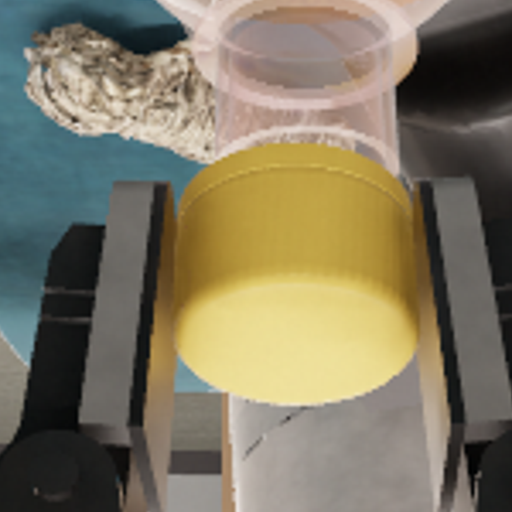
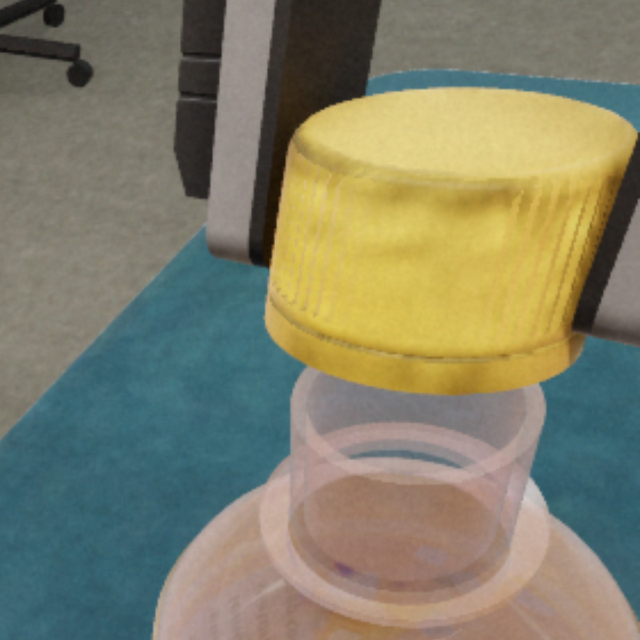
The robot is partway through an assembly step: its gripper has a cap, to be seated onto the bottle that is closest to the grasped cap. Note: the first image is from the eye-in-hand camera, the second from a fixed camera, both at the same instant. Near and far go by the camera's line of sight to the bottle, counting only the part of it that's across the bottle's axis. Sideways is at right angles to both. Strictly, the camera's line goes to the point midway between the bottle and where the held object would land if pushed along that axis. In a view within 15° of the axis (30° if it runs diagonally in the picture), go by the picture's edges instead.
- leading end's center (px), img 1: (295, 220)
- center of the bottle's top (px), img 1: (306, 171)
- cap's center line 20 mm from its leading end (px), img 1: (295, 346)
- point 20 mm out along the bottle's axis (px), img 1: (310, 306)
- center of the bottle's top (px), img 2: (412, 400)
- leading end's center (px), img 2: (415, 321)
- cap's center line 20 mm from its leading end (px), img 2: (458, 129)
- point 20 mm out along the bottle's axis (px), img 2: (434, 250)
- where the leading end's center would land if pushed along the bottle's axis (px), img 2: (407, 381)
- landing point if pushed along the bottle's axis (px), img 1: (293, 162)

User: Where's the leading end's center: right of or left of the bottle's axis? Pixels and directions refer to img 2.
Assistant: left

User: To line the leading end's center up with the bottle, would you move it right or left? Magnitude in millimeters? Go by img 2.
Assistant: right, 1 mm

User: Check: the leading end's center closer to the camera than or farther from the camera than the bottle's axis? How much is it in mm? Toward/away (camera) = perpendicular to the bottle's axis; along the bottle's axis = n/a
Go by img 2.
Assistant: farther, 3 mm

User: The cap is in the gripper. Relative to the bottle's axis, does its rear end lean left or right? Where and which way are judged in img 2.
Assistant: right

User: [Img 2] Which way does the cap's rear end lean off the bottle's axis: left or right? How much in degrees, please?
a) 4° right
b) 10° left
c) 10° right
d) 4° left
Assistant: a

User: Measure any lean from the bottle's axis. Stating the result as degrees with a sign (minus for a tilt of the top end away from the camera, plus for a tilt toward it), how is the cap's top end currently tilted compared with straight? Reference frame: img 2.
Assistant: -14°
